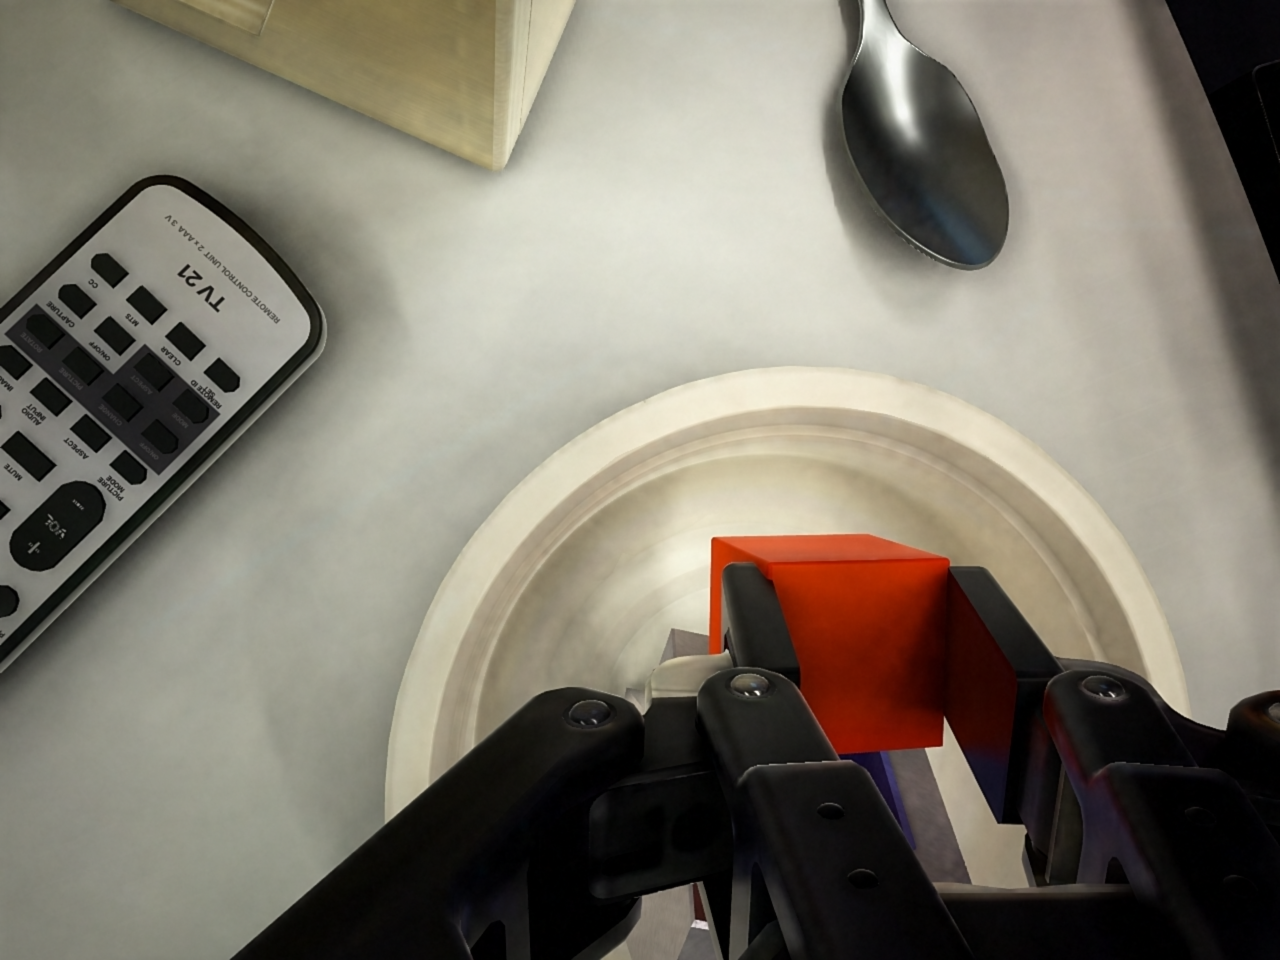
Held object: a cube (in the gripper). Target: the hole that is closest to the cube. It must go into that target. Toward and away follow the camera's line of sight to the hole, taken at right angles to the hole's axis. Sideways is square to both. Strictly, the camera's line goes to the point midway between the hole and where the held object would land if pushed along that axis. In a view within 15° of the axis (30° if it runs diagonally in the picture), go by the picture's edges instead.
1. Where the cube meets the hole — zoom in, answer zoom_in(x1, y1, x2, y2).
zoom_in(580, 400, 1140, 960)
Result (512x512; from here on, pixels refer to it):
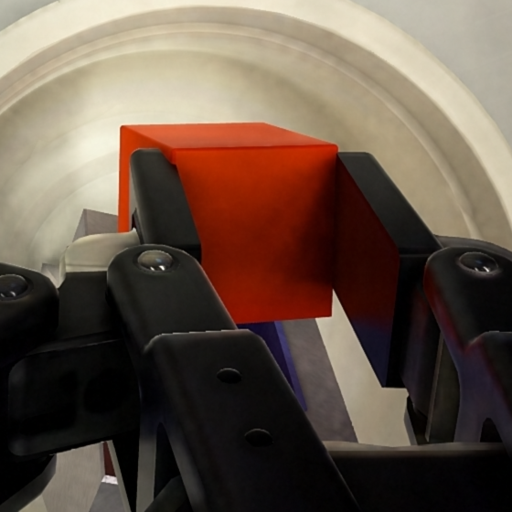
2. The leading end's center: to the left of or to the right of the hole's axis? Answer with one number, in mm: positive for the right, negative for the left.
-0.4
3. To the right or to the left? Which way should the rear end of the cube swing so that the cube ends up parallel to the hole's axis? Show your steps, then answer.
Leading end at (218,298)
20 mm back along its center line: (219,187)
If it were straight, that would be at (257,209)
The difference has a component of 44.3 px to the left
At about 5.9 px/mm, that's 44.3 / 5.9 = 7.5 mm
Its rear end leans asin(7.5 / 20) = 22° that way, so its leading end points to the right
Answer: Right
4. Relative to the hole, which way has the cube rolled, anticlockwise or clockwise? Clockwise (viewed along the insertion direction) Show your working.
Across its leading end, its midline runs from (139,303) to (293,293)
Matched to the hole, that would run from (136,299) to (298,296)
So it's rolled about 9° anticlockwise
Answer: Anticlockwise
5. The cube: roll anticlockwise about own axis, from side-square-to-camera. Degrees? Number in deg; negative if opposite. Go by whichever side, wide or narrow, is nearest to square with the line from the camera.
23
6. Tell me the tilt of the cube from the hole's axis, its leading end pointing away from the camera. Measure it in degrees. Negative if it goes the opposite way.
-18
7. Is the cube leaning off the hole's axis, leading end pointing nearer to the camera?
Yes
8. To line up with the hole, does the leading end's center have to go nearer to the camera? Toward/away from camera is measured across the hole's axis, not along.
No
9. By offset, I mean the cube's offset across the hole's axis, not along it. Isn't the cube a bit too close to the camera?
Yes
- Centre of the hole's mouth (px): (206,329)
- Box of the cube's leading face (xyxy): [115, 272, 333, 329]
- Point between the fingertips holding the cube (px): (244,198)
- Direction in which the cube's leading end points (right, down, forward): [0.00, 1.00, 0.06]
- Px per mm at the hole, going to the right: 5.4
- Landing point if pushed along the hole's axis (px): (194,351)
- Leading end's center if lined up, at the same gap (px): (229,276)
